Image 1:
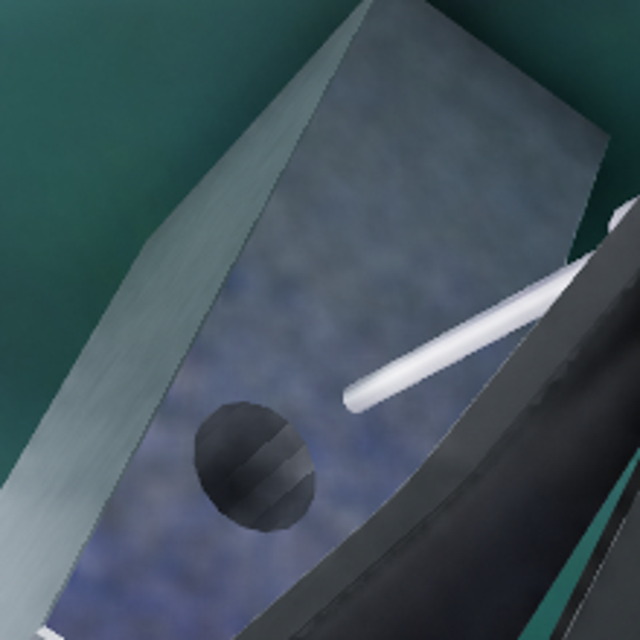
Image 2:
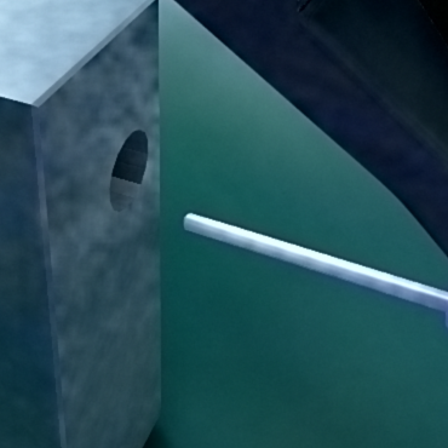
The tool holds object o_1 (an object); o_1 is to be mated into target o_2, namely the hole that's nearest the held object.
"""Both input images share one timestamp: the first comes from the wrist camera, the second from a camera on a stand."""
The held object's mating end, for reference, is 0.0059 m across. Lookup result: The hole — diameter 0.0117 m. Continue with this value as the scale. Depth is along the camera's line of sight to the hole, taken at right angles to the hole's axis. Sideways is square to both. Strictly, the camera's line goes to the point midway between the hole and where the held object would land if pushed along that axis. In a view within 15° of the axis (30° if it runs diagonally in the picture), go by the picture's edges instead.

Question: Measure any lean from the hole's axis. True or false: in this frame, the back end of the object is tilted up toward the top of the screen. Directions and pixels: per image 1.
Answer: False

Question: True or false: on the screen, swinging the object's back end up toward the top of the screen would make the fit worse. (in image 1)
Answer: False

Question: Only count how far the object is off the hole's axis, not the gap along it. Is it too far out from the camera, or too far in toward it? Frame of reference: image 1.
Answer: Too far out from the camera, 4.3 mm.
